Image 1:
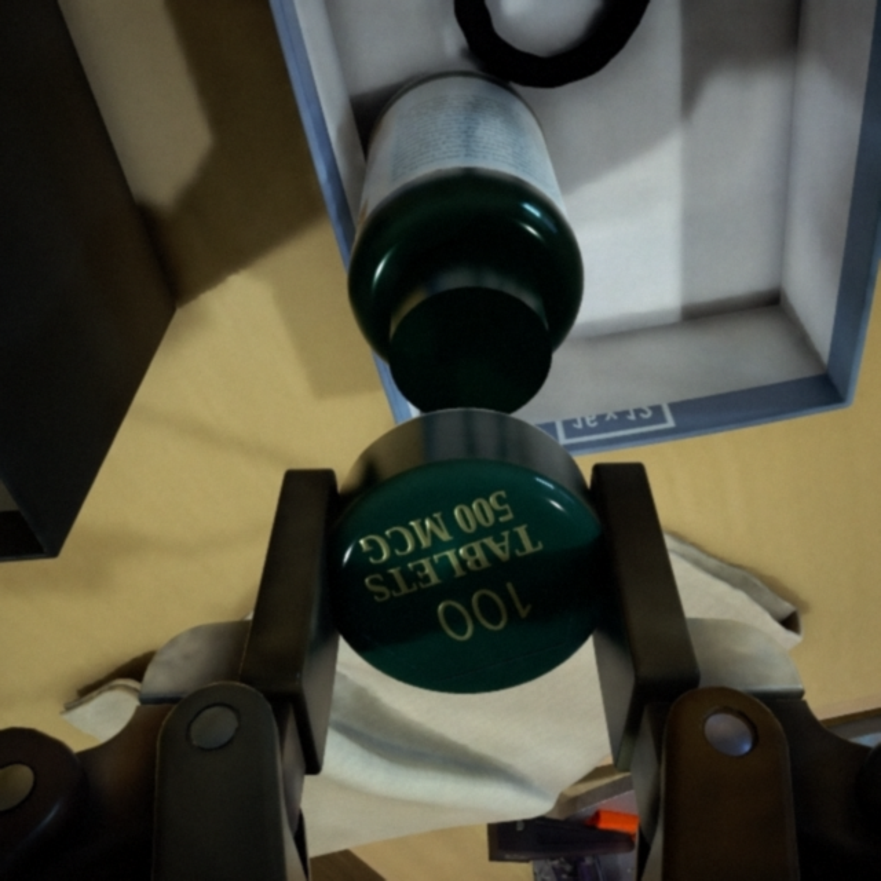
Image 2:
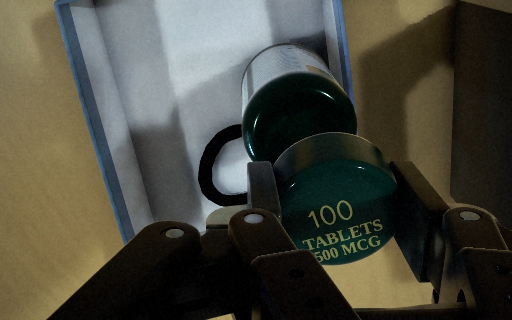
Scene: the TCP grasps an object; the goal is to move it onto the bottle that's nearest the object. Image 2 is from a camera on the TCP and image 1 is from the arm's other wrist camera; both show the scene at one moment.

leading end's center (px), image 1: (463, 520)
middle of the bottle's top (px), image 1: (470, 359)
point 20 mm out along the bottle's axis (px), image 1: (474, 424)
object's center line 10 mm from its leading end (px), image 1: (465, 559)
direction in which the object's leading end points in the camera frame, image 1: [0.00, -0.47, 0.88]
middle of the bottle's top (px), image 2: (306, 152)
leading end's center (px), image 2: (328, 184)
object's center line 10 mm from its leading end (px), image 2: (333, 203)
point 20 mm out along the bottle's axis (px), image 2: (313, 172)
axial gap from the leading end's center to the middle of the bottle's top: 39.0 mm
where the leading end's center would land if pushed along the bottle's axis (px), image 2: (313, 142)
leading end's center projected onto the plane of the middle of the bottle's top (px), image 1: (457, 377)

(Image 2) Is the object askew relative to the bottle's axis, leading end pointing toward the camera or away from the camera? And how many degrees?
11° toward

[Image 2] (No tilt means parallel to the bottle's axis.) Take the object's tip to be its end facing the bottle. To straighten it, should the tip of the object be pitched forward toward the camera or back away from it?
The tip should be pitched back away from the camera.

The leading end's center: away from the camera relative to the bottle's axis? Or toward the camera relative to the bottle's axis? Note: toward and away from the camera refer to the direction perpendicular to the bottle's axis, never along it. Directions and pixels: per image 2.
toward

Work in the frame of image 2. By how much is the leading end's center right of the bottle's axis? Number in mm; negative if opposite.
+3.7

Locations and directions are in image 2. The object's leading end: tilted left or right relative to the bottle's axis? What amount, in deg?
4° right

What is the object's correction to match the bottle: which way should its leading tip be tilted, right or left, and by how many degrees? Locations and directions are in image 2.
Left, 4 degrees

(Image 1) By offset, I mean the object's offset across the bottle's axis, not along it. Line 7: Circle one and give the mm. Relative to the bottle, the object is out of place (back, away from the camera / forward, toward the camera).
Back, away from the camera, 3.9 mm

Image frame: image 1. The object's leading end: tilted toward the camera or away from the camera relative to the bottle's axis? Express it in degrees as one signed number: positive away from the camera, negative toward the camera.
+11

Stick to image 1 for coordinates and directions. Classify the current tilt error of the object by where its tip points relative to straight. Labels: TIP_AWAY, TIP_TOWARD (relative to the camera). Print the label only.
TIP_AWAY
